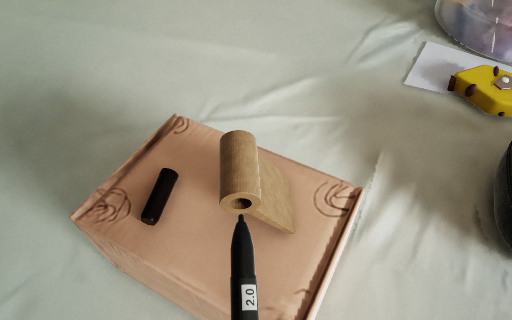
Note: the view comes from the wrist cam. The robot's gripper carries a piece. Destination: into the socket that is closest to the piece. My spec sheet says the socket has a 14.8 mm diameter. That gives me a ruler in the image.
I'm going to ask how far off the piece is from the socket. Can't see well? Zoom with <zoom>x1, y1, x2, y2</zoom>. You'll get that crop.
<zoom>160, 150, 310, 300</zoom>
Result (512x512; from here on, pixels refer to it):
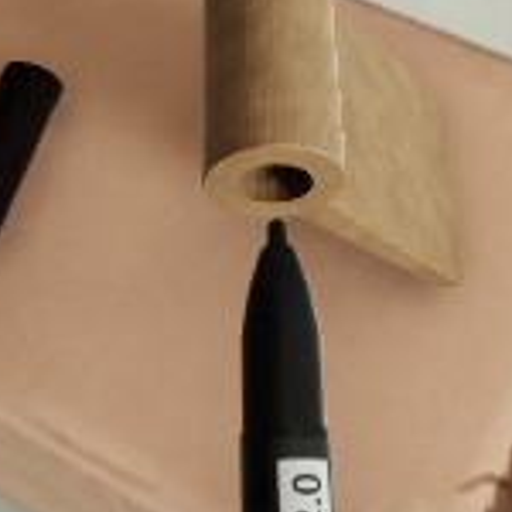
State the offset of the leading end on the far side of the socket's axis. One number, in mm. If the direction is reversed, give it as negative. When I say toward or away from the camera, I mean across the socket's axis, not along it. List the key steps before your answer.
Leading end at (276, 215), socket at (274, 184)
Gap along the axis ≈ 11.0 mm
Pushed straight in, it lands at (274, 163)
Its miss has a component of 20.9 px nearer to the camera
Scale that way ≈ 2.67 px/mm
Offset = 20.9 / 2.67 = 7.8 mm
Answer: -7.8
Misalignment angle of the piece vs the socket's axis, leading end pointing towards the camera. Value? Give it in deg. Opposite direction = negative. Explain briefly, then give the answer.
If it were straight, the piece would be seen about 62° from end-on
It's seen about 70° from end-on
Its rear end leans 70 - 62 = 8° further from the camera, so its leading end points nearer to the camera
Answer: 8
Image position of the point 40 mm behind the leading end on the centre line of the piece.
(284, 447)
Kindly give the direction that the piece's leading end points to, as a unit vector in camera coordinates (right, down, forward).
[-0.06, -0.88, 0.48]
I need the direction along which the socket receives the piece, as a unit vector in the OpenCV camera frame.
[-0.06, -0.80, 0.60]
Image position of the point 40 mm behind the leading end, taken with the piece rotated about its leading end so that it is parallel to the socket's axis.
(285, 439)
